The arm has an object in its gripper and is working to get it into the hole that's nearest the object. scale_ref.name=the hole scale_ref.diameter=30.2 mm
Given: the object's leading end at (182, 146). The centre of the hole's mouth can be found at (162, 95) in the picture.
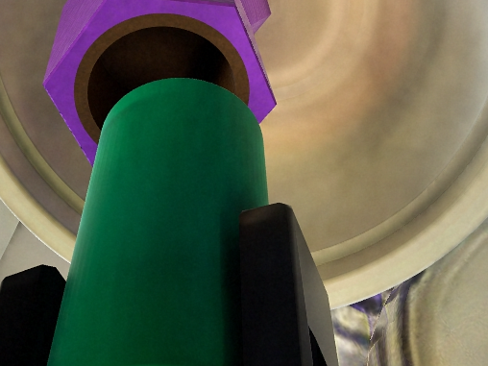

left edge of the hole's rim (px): (87, 100)
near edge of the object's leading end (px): (177, 76)
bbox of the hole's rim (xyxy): [87, 26, 236, 158]
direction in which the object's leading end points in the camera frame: [-0.01, -0.57, 0.82]
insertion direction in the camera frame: [-0.10, -0.50, 0.86]
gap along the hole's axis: 19.9 mm
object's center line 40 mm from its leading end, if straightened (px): (195, 301)
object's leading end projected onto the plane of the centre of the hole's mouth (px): (177, 96)
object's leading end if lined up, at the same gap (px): (165, 146)
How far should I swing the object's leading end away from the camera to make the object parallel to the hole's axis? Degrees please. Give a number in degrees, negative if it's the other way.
+5
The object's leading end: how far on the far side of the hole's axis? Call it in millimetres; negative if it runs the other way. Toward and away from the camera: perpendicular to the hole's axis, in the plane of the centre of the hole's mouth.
+0.3
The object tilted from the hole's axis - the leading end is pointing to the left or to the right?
right
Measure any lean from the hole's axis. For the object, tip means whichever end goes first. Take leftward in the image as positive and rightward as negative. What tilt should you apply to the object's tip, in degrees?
5°
